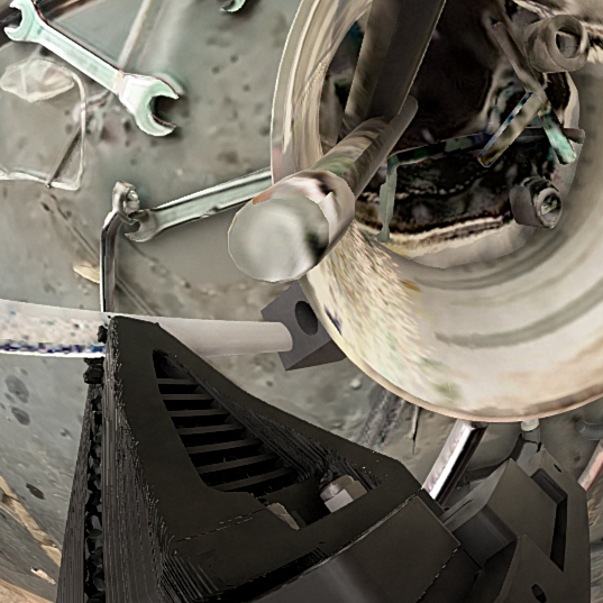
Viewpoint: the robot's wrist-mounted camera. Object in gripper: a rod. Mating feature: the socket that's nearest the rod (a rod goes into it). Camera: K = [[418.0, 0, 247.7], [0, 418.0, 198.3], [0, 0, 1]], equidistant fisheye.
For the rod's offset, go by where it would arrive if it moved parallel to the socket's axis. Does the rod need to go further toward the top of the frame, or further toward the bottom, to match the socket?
Further toward the top
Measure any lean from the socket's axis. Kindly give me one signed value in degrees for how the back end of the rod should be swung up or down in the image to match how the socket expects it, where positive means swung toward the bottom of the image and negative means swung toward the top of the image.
+2°
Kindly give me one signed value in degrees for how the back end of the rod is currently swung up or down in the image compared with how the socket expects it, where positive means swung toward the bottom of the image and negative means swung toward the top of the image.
-2°
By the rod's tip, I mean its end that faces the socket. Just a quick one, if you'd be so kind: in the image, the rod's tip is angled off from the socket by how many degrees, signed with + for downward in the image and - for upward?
+2°
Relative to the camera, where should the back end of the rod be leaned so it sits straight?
Away from the camera
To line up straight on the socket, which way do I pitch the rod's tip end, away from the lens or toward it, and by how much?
Toward the lens, 10°
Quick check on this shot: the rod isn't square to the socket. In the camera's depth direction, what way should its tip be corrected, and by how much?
Toward the camera, 10°
